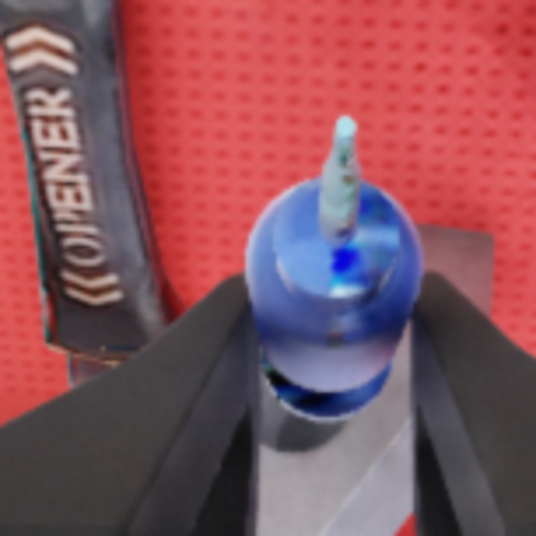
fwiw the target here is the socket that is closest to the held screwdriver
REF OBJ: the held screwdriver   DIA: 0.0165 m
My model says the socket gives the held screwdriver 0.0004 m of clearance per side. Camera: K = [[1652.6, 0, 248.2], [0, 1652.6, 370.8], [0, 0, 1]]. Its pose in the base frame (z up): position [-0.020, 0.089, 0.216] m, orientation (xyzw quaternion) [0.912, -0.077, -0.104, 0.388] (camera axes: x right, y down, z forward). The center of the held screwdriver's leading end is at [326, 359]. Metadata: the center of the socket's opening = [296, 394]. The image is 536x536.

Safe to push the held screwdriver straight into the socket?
No. Tilt the held screwdriver's rear end 12° to the left and 14° toward the top of the picture, pivoting on its leading end. Move the held screwdriver 8 mm to the left and 2 mm toward the top of the picture. Then guide it straight in.
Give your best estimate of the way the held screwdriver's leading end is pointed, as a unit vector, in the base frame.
[-0.22, -0.77, -0.60]
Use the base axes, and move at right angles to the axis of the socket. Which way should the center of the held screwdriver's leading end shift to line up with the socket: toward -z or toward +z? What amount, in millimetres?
-z, 2 mm
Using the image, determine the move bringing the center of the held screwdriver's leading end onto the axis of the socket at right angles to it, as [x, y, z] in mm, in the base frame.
[-8.4, 0.8, -1.8]
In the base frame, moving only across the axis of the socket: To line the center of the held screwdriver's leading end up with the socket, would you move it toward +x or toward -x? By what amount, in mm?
-x, 8 mm
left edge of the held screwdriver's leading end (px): [262, 363]
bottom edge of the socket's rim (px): [297, 453]
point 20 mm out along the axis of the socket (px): [261, 344]
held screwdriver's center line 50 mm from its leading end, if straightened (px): [222, 189]
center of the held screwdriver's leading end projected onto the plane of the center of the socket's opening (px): [354, 404]
